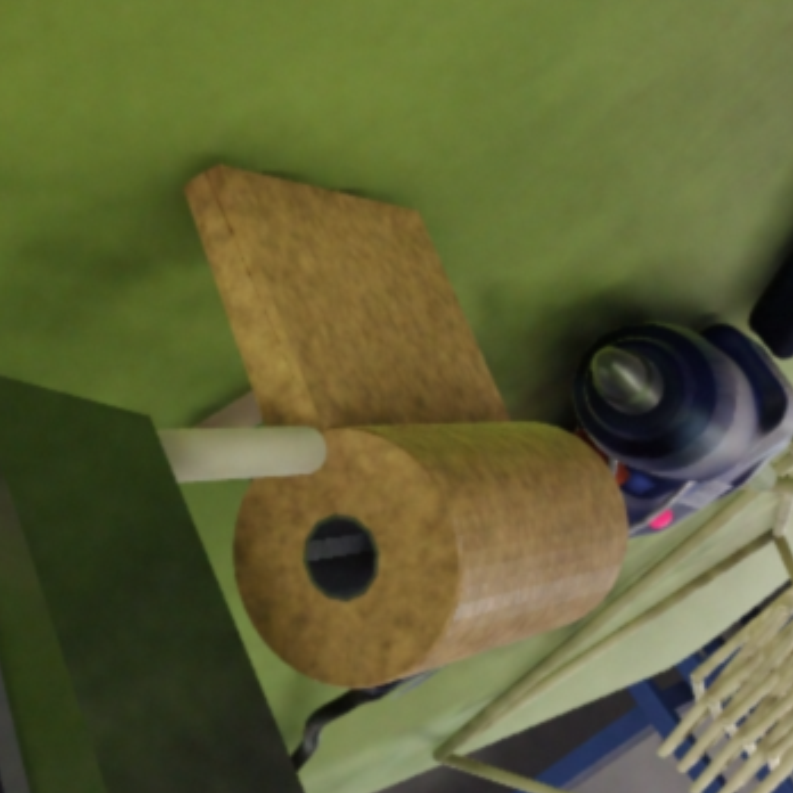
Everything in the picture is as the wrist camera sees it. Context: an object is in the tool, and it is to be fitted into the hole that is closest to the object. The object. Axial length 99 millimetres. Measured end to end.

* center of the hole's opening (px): [340, 557]
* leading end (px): [310, 449]
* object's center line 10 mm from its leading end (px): [241, 452]
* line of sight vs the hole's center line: 30 degrees
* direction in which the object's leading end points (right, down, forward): [0.62, 0.00, 0.78]
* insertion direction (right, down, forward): [0.54, 0.01, 0.84]
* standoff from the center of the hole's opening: 1.7 mm
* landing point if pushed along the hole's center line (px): [320, 449]
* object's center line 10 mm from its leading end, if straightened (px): [250, 452]
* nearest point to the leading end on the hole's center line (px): [331, 559]
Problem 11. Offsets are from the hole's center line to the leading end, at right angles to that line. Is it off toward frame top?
Yes
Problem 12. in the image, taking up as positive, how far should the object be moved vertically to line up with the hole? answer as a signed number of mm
-9.9 mm
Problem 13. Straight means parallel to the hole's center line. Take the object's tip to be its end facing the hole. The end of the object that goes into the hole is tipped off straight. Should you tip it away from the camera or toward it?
away
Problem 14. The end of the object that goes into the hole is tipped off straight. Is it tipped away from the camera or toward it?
toward
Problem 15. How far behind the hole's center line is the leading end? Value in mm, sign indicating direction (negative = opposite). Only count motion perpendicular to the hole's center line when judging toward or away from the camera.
0.8
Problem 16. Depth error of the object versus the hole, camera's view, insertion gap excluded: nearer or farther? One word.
farther
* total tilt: 6 degrees
